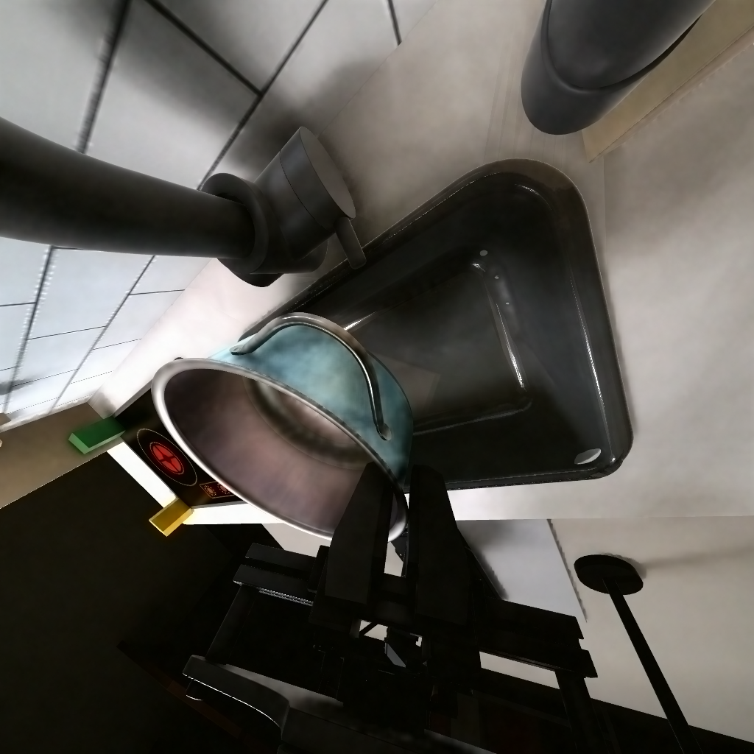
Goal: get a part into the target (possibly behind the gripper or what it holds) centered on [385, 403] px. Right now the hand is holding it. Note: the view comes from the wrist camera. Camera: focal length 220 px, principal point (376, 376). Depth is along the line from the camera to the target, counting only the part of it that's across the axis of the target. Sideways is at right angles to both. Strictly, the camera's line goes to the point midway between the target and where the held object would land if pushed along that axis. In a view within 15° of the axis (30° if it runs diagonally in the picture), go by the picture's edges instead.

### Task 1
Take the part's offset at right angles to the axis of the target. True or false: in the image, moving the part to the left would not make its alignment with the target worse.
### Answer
False
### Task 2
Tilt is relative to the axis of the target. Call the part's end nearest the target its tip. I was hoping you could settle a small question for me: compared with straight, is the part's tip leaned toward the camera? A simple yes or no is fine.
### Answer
Yes
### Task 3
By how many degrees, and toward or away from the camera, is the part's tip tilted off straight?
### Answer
8 degrees, toward the camera.
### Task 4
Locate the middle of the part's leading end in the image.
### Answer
(329, 401)
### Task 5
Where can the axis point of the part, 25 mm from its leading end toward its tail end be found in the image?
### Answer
(308, 431)
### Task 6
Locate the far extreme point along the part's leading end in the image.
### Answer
(309, 435)
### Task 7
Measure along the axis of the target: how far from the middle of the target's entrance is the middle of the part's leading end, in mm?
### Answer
22.3 mm
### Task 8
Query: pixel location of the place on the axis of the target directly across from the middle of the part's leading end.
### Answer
(375, 422)
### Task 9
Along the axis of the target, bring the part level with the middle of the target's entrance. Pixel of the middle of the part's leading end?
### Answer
(344, 385)
